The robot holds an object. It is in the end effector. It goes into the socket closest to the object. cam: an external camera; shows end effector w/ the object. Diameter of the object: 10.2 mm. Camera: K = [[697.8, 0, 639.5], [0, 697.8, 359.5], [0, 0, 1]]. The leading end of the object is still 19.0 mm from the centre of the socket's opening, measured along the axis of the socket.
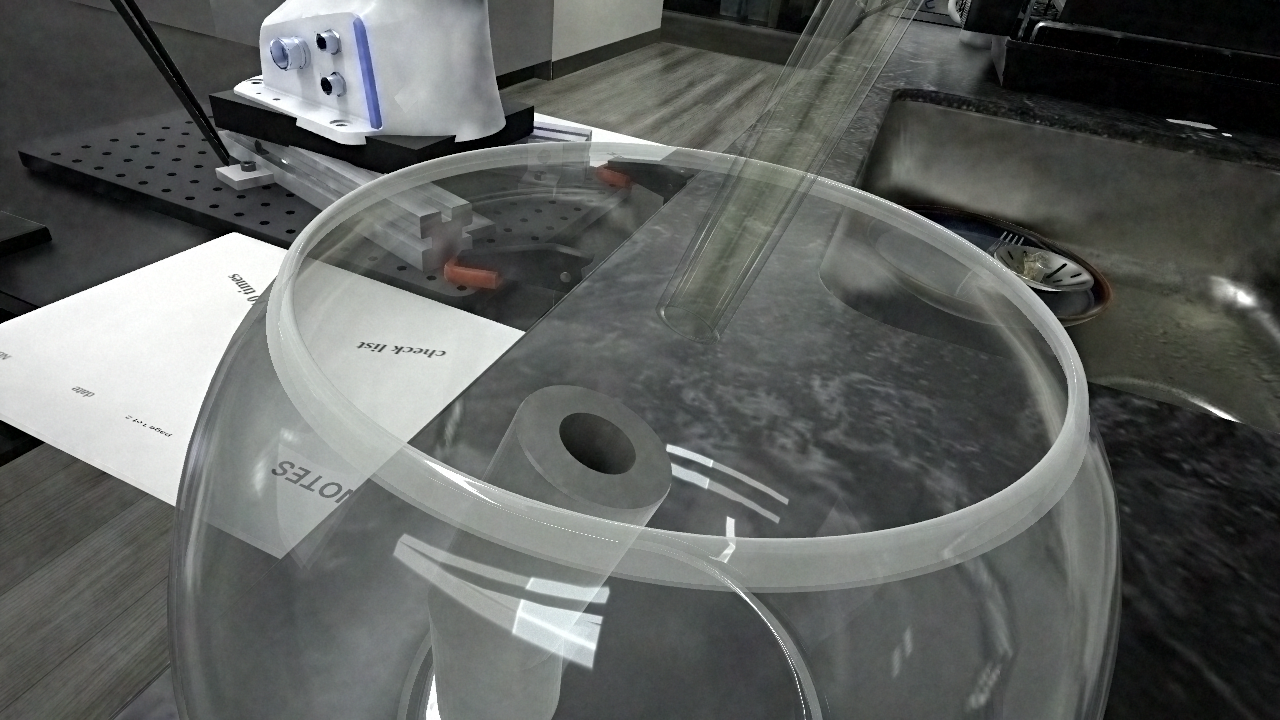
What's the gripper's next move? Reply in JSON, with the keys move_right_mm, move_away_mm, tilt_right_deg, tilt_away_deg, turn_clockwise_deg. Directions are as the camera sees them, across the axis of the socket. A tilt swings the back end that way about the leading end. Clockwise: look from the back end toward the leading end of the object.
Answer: {"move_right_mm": -1.8, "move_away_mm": -9.3, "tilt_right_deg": 2, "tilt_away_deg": -2, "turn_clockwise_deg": 0}

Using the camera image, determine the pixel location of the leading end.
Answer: [686, 323]

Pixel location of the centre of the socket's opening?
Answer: [598, 442]

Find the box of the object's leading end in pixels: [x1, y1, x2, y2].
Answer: [654, 302, 718, 345]

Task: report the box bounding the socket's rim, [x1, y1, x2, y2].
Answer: [559, 412, 635, 474]

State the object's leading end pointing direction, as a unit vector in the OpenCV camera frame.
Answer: [-0.43, 0.78, 0.46]

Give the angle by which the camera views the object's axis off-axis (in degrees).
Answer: 67 degrees

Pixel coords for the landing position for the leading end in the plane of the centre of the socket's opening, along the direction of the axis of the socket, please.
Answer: [627, 418]

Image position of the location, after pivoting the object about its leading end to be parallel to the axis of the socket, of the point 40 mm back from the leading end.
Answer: [857, 52]

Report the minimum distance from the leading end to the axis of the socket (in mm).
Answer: 9.4 mm
